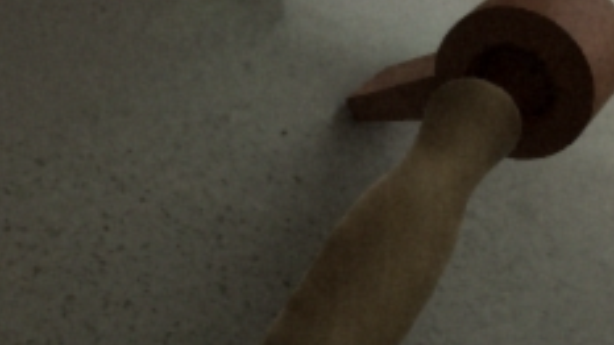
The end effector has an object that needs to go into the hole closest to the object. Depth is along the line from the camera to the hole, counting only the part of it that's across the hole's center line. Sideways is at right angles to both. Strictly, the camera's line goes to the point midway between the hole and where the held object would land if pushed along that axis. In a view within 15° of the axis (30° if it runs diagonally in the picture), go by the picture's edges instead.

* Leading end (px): (477, 113)
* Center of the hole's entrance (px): (507, 88)
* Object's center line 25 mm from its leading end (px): (452, 152)
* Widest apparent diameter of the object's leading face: 88 px
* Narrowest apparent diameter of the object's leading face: 68 px
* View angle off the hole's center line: 36°
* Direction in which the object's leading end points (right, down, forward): [0.53, -0.68, 0.50]
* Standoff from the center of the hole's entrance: 21 mm
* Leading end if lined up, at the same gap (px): (482, 112)
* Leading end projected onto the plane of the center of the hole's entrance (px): (502, 89)
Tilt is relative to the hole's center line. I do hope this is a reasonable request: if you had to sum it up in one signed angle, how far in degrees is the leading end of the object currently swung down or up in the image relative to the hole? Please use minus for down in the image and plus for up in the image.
+9°
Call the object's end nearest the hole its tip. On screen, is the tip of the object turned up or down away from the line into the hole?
up
